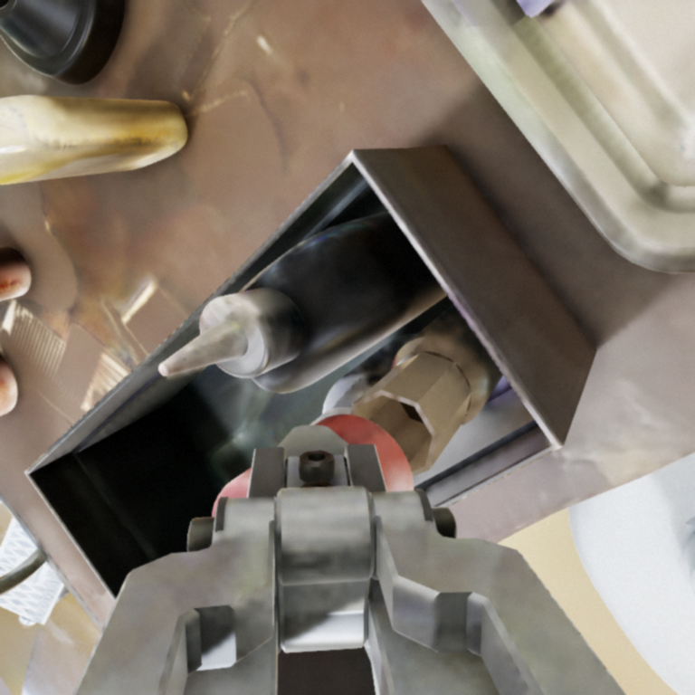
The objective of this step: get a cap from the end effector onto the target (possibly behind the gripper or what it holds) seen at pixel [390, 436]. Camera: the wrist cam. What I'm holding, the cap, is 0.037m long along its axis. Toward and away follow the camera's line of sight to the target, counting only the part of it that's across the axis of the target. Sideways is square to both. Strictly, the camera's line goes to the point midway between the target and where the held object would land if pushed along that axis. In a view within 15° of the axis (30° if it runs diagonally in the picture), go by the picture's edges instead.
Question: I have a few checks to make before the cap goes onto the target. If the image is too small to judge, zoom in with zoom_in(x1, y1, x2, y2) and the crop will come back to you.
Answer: zoom_in(250, 360, 470, 580)
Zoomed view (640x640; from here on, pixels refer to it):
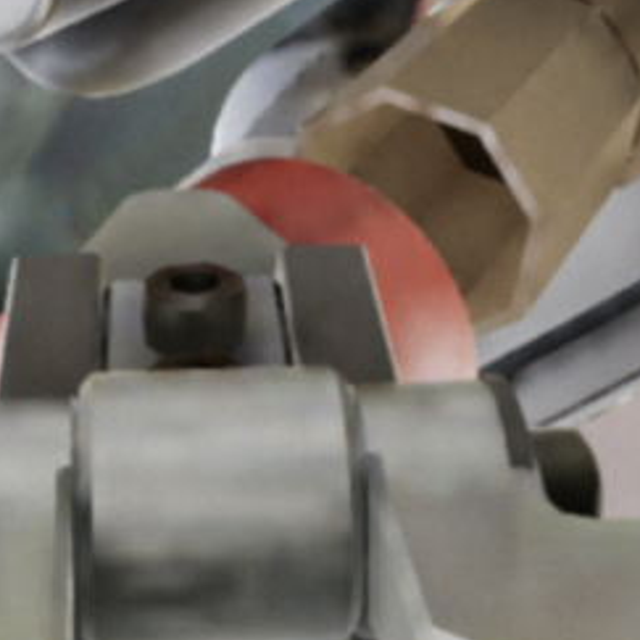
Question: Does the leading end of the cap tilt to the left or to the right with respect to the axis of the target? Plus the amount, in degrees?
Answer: 5 deg right
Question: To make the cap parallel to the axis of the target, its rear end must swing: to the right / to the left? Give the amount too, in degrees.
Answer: 5 deg right
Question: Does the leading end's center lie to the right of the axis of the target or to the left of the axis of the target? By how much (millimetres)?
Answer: 0.1 mm left
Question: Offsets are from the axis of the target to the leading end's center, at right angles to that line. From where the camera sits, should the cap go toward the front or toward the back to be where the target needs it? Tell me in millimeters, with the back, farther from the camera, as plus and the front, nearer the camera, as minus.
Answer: -3.6 mm
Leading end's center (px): (310, 329)
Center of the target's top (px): (408, 222)
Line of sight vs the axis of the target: 34 deg
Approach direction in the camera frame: [0.43, -0.30, 0.85]
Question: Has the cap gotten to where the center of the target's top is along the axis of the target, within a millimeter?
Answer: No
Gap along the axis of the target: 16.6 mm
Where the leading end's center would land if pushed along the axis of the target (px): (385, 246)
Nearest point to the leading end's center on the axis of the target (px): (334, 305)
